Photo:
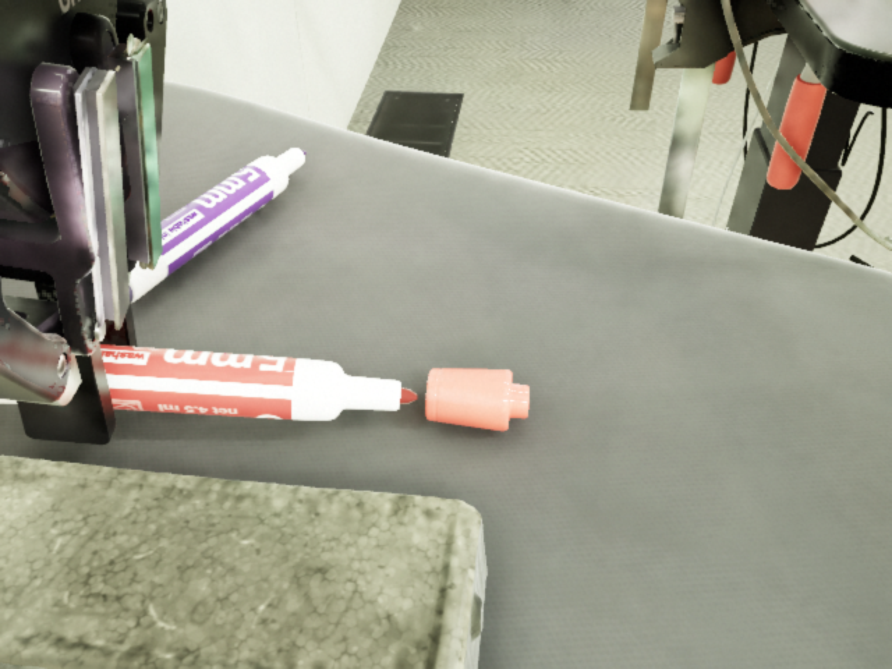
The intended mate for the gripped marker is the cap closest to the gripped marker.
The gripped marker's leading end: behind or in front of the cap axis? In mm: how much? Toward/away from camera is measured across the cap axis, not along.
Hard to tell from this view: somewhere between 17 mm in front and 1 mm in front. I'd look again from closer, or from another side.
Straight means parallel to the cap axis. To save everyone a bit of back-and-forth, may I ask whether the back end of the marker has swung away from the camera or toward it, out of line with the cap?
Toward
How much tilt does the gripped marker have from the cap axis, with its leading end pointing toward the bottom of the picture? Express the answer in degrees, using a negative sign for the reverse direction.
-1
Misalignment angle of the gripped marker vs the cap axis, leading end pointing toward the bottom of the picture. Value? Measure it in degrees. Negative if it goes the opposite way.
-1
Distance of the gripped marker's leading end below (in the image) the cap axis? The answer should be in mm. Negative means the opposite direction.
1
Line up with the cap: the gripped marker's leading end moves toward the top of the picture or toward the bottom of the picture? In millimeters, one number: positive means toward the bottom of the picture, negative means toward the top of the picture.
-1
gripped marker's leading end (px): (416, 396)
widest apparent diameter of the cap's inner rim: 45 px
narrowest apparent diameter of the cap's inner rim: 5 px
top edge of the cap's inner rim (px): (430, 371)
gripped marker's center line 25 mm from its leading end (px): (330, 391)
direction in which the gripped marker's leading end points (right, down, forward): [0.99, 0.07, 0.12]
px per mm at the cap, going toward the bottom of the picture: 3.3
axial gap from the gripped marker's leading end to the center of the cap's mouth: 3 mm
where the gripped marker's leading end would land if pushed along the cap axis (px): (426, 397)
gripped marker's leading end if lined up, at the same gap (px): (419, 393)
